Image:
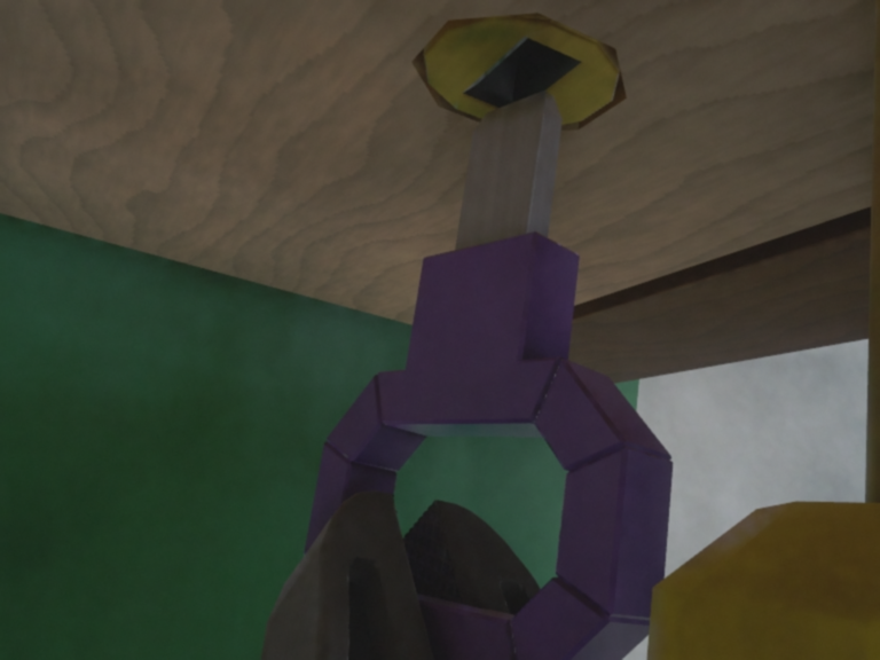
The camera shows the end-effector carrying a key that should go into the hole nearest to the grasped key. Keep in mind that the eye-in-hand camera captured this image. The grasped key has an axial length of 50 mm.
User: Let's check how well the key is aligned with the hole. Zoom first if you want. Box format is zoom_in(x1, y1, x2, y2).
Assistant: zoom_in(300, 20, 740, 460)
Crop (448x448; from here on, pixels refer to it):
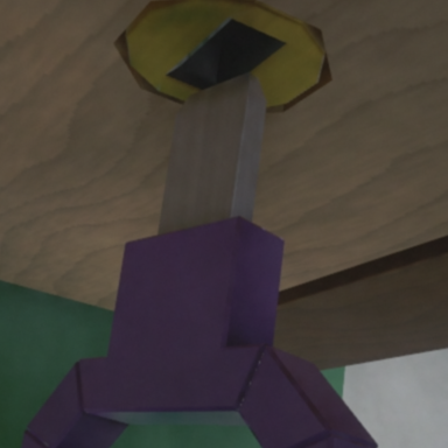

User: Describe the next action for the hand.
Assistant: Twist the key 16° counterclockwise, as seen from its back end. Then slide it straight in.
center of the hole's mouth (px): (222, 60)
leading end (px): (223, 85)
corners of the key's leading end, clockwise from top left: (182, 92), (249, 65), (266, 77), (199, 103)
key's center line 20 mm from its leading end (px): (194, 292)
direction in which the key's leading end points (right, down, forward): [0.15, -0.96, 0.25]
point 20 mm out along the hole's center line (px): (190, 264)
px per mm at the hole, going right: 10.8
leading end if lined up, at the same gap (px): (218, 83)
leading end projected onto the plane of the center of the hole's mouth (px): (226, 61)
